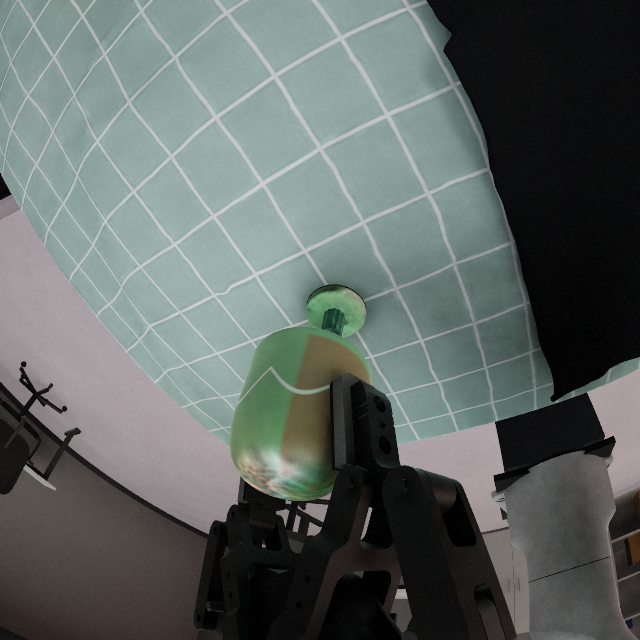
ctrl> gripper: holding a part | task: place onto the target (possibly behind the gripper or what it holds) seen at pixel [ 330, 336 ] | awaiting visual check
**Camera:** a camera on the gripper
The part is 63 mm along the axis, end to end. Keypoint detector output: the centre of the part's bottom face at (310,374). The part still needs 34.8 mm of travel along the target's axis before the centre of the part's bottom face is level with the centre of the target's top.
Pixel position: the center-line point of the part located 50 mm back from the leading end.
(289,460)
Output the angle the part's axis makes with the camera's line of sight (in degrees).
46°
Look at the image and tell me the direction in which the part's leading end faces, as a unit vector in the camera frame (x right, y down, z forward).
[0.15, -0.57, 0.81]
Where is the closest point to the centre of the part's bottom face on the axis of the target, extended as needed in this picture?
(320,381)
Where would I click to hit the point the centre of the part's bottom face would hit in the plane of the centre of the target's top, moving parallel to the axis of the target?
(321,330)
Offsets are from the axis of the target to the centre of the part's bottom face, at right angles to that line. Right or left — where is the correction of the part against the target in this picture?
Right
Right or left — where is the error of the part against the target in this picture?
Left
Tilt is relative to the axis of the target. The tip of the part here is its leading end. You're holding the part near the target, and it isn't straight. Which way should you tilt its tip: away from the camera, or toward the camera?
toward
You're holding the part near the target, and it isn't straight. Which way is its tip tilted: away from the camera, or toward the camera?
away
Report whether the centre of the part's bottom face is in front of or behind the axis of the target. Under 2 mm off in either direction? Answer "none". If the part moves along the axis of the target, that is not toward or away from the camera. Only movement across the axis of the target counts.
In front
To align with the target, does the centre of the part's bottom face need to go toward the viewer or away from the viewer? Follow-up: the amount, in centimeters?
Away, 0.34 cm
